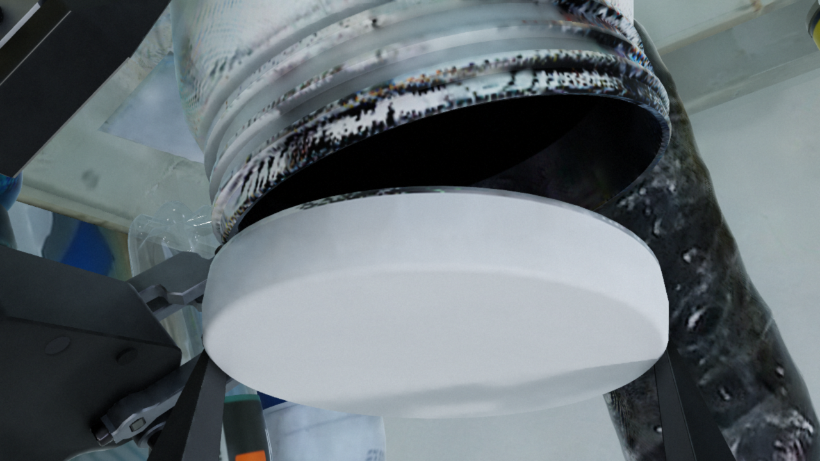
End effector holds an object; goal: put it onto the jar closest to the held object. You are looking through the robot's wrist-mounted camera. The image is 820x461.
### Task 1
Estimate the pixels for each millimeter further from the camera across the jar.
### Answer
1.7

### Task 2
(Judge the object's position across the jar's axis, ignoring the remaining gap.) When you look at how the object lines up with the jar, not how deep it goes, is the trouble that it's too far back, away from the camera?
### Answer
Yes

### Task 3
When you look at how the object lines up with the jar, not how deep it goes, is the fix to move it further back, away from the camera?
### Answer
No

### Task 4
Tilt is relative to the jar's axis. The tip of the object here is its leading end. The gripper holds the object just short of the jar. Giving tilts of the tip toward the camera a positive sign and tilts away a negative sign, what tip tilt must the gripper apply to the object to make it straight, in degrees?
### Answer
+12°

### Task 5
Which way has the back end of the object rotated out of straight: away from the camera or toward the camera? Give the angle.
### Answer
Toward the camera, 12°

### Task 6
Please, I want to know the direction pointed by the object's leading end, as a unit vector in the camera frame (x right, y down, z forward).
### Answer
[0.01, -0.87, 0.49]

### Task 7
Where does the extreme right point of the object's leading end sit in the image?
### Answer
[659, 291]

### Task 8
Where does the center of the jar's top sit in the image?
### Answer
[449, 214]

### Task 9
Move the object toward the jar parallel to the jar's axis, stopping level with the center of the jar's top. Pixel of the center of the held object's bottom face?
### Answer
[415, 241]

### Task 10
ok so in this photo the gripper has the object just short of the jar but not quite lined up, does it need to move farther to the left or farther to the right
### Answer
farther to the right

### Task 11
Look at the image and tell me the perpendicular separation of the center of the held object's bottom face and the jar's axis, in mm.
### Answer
13.1
